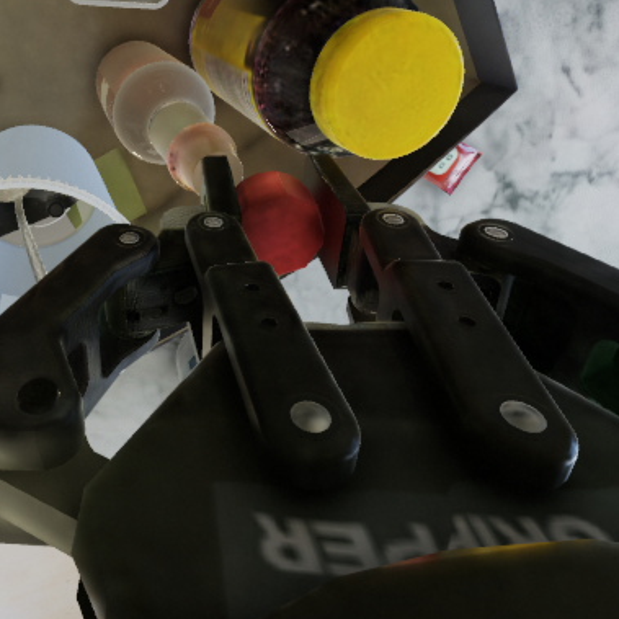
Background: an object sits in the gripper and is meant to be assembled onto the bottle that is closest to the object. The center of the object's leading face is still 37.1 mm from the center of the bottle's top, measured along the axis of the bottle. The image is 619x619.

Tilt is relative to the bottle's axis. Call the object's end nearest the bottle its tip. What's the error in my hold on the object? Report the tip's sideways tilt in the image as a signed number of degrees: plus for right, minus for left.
10°
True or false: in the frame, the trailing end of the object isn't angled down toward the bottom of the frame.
False
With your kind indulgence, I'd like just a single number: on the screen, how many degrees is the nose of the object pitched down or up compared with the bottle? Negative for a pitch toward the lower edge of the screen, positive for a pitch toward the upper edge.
+5°
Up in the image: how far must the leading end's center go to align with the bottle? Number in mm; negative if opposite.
-3
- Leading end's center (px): (267, 210)
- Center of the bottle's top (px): (218, 176)
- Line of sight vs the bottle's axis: 27°
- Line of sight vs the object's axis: 31°
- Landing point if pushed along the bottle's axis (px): (226, 167)
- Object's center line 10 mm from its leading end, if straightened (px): (281, 225)
